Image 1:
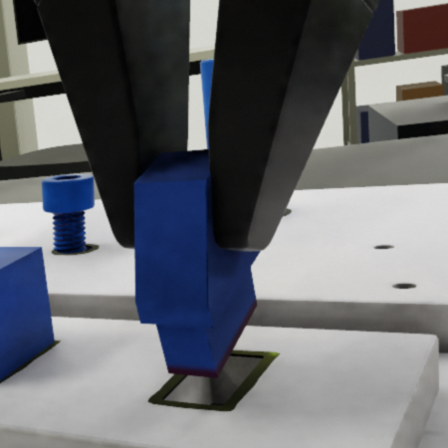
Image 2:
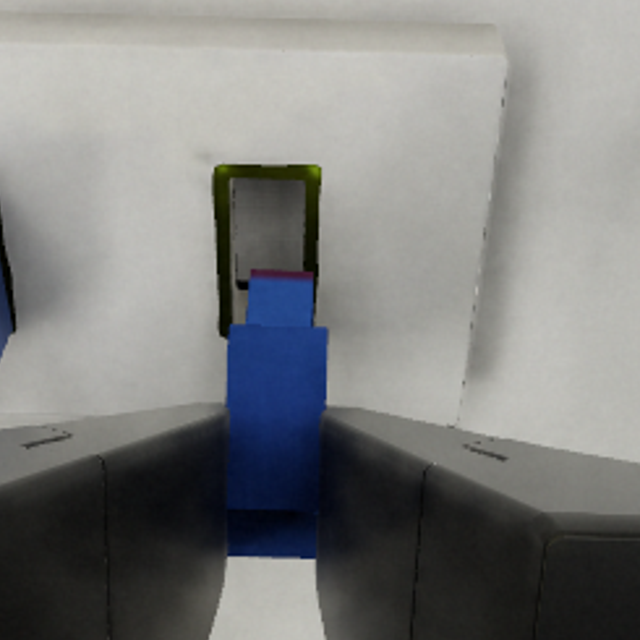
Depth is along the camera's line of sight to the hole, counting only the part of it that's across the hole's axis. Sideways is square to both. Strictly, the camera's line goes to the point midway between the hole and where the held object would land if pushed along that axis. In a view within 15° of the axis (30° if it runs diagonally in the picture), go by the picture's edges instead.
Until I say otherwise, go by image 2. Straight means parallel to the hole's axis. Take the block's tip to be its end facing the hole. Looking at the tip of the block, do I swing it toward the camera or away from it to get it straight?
Away
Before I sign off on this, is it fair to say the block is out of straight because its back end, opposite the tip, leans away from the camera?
Yes
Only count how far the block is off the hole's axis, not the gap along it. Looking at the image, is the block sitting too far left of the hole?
No
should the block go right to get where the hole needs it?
no
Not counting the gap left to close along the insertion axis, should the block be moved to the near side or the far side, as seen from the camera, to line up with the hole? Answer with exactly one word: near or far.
near
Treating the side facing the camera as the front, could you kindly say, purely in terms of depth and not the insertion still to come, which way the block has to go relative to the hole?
Toward the front
